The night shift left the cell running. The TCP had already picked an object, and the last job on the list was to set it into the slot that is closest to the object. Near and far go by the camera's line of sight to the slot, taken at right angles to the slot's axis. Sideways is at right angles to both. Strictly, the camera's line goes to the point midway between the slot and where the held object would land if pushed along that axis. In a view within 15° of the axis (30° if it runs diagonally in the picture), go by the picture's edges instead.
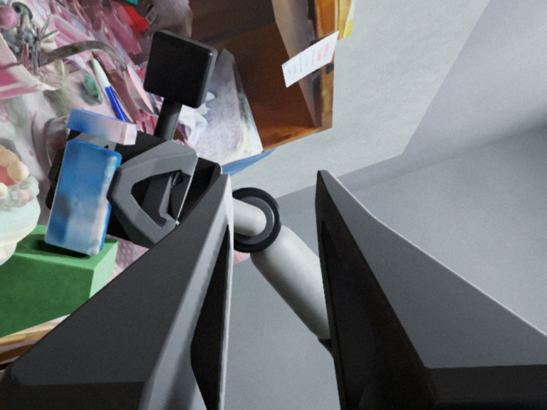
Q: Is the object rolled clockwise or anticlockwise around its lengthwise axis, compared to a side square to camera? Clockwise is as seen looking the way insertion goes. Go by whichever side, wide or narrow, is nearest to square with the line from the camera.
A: clockwise
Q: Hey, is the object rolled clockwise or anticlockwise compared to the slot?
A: clockwise
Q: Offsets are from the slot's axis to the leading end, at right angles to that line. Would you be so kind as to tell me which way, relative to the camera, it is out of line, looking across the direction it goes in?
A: Toward the camera
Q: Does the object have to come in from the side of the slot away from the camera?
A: No
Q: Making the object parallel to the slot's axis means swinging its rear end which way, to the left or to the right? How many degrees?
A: 1° left
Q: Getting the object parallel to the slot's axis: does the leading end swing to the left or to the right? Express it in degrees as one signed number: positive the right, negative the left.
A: +1
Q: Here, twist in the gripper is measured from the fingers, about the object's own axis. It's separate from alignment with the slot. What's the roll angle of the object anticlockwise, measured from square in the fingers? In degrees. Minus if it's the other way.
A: -1
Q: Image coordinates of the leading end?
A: (73, 248)
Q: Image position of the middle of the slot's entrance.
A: (58, 248)
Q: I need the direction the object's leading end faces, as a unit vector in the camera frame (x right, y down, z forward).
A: [-0.27, 0.94, 0.19]
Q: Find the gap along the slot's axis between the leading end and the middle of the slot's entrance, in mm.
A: 2.0
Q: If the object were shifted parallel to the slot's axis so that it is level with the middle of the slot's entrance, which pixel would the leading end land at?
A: (72, 252)
